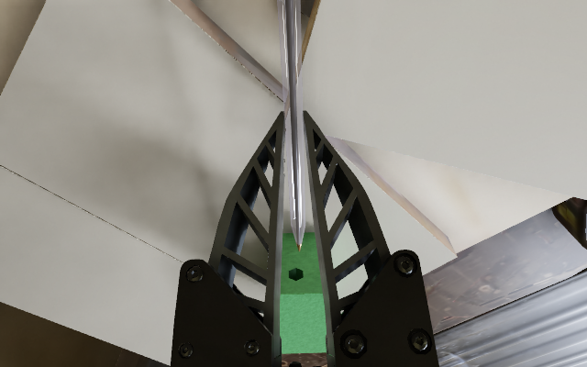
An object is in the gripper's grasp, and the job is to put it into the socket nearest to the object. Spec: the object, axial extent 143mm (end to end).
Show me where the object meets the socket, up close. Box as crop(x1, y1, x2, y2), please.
crop(230, 180, 350, 300)
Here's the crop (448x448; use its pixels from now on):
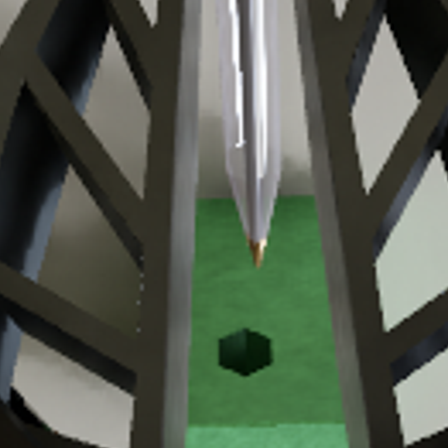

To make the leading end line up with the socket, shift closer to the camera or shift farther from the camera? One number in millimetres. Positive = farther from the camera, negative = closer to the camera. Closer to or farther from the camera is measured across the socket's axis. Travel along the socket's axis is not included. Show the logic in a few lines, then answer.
Leading end at (257, 265), socket at (245, 351)
Gap along the axis ≈ 15.7 mm
Pushed straight in, it lands at (260, 341)
Its miss has a component of 10.0 px farther from the camera
Scale that way ≈ 5.81 px/mm
Offset = 10.0 / 5.81 = 1.7 mm
So: -1.7

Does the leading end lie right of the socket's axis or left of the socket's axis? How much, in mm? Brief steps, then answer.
Leading end at (257, 265), socket at (245, 351)
Gap along the axis ≈ 15.7 mm
Pushed straight in, it lands at (260, 341)
Its miss has a component of 16.1 px right
Scale that way ≈ 7.15 px/mm
Offset = 16.1 / 7.15 = 2.3 mm
So: right, 2.3 mm

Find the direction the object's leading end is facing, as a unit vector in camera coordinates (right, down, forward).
[0.04, 0.78, 0.62]

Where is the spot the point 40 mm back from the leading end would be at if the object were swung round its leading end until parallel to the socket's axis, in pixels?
(248, 29)

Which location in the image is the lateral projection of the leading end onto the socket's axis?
(241, 276)

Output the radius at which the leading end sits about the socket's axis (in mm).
2.8 mm
